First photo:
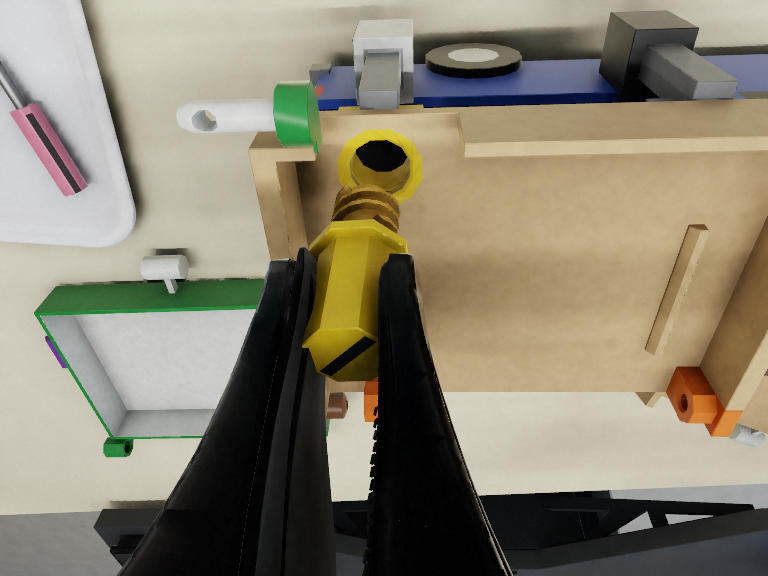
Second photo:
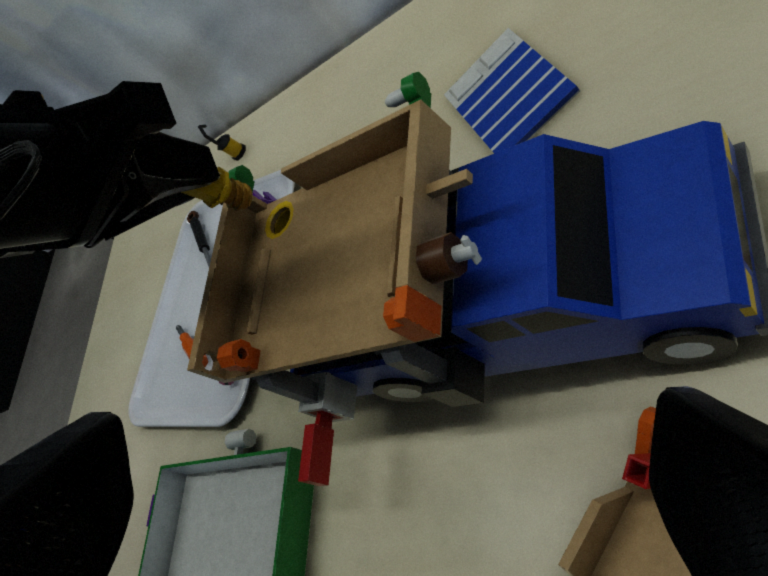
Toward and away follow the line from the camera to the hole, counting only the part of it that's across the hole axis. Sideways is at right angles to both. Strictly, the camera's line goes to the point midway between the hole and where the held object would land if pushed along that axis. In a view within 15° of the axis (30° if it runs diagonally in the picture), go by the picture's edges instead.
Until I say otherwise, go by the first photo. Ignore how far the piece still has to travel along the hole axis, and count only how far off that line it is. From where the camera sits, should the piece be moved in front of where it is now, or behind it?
behind

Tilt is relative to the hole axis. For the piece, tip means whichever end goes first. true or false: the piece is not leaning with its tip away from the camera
true

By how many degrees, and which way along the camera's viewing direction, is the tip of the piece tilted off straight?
9.1° toward the camera

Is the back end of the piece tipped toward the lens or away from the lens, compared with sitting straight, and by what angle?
Away from the lens, 9.1°

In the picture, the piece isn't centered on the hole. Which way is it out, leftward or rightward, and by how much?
Leftward, 2.5 mm

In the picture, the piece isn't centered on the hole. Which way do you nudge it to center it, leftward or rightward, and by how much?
Rightward, 2.5 mm
